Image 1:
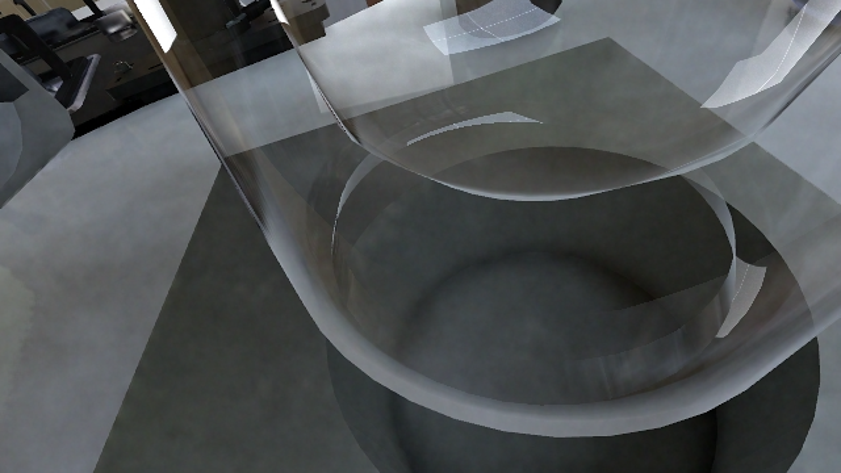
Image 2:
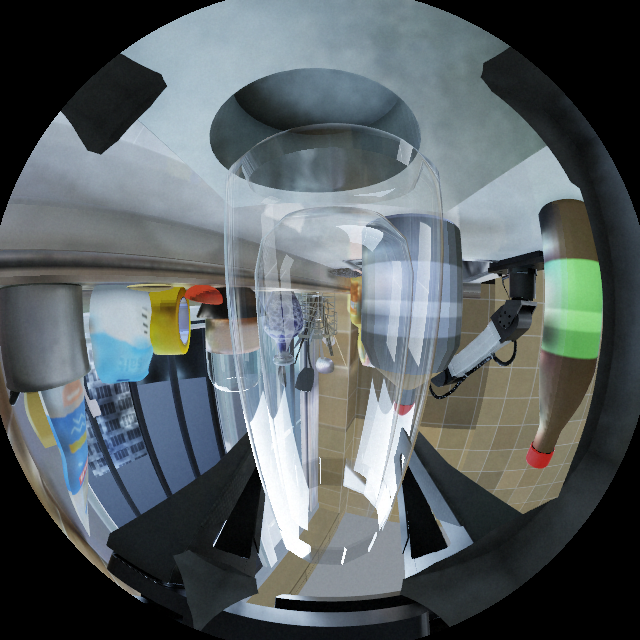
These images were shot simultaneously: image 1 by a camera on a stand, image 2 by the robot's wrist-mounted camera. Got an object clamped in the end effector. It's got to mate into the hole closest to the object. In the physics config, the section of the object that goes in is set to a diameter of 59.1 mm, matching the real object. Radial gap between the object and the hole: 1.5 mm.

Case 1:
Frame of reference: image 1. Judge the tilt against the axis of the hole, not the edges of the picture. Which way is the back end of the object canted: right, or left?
It's canted right.
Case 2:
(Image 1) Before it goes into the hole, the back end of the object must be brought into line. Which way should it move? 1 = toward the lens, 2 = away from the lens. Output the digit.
1
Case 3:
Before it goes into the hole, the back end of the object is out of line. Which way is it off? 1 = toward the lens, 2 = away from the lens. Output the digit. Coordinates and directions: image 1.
2
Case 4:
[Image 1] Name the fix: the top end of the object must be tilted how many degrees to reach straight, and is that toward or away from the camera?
3 degrees toward the camera
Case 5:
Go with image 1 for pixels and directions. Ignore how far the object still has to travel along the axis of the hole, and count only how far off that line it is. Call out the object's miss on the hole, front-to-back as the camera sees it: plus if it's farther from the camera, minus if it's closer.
+5 mm
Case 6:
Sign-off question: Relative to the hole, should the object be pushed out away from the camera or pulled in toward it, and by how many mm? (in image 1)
In toward the camera, 5 mm
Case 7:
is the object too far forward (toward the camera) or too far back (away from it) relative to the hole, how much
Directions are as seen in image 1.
too far back, 5 mm
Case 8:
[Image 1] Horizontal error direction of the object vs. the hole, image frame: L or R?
L
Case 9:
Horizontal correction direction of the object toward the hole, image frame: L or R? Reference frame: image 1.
R
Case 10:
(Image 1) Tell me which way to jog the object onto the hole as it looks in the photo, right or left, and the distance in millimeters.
Right, 1 millimeter
